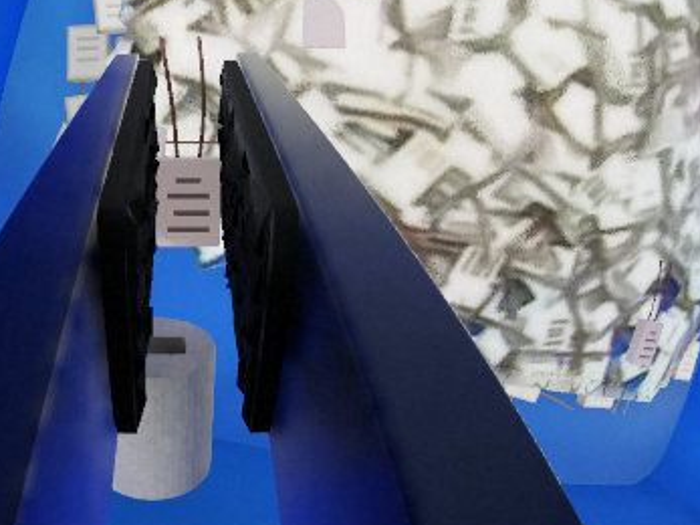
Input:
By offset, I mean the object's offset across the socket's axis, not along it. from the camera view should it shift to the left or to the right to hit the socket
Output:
to the left

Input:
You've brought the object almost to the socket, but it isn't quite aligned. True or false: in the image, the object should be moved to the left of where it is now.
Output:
True

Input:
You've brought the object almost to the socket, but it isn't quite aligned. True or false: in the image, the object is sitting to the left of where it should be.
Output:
False

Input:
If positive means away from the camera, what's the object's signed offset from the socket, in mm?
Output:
-2.8 mm

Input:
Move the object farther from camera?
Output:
Yes

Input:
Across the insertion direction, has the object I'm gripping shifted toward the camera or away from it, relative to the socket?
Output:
It has shifted toward the camera.
